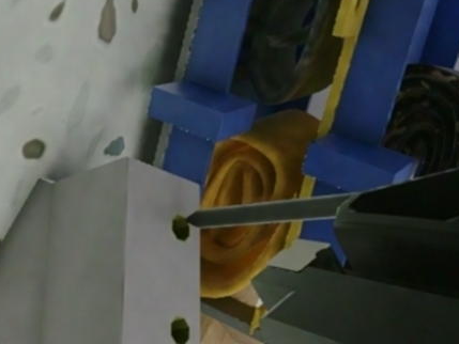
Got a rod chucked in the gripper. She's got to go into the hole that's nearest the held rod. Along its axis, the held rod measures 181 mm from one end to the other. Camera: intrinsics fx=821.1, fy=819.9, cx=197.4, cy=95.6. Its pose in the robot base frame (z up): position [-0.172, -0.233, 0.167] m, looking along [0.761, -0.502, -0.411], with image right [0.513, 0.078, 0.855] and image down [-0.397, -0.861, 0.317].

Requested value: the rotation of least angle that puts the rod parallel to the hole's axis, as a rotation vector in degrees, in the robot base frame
[0, 13, -10]

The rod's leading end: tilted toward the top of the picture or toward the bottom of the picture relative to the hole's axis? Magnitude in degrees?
6 deg up

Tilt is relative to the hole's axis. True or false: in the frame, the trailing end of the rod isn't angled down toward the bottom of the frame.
False

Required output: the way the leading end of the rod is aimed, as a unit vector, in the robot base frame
[0.24, -0.59, -0.77]

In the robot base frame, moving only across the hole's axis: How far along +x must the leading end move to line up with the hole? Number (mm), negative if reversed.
-1.0

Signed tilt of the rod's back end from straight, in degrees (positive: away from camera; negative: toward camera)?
-16°

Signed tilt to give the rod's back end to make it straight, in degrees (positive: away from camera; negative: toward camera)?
+16°

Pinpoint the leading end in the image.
(187, 219)

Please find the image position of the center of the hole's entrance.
(180, 228)

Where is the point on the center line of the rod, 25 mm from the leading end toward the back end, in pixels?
(231, 215)

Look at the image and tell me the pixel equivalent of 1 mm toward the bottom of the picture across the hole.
2.9

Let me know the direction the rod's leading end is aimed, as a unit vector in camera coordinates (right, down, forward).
[-0.58, 0.17, 0.79]

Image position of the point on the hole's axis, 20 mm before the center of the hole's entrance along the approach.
(224, 216)

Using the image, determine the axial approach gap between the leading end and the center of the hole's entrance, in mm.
3.7

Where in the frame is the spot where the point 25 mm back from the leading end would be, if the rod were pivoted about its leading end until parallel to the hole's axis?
(243, 204)

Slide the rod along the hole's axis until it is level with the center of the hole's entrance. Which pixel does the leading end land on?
(180, 222)

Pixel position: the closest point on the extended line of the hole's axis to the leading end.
(188, 225)
